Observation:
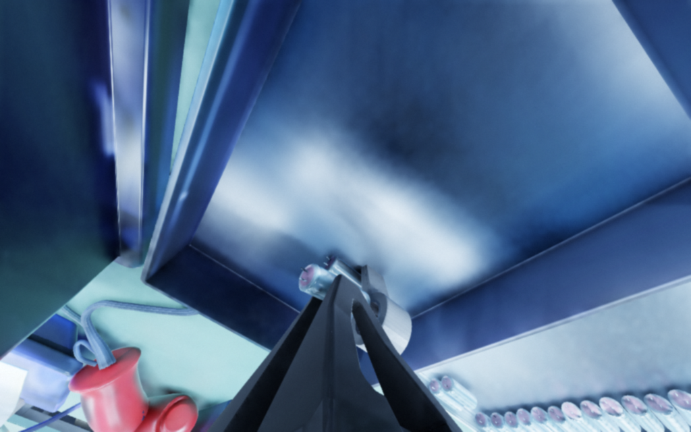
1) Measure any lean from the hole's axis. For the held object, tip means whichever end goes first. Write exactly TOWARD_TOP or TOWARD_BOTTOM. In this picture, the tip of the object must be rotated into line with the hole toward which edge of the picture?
TOWARD_BOTTOM
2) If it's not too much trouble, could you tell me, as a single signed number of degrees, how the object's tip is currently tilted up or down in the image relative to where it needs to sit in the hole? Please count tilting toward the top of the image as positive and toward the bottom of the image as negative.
+5.8°
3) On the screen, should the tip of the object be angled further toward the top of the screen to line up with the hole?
No
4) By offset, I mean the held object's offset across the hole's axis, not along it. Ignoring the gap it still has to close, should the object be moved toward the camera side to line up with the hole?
Yes
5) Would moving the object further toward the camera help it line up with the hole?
Yes
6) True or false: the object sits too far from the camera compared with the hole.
True
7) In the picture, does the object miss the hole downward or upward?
It misses upward in the picture.
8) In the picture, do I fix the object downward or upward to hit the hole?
Fix it downward in the picture.
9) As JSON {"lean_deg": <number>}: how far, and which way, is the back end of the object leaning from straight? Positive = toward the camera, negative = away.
{"lean_deg": 17.5}
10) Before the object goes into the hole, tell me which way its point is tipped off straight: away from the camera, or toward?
Away
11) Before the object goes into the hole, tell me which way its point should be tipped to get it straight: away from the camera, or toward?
Toward
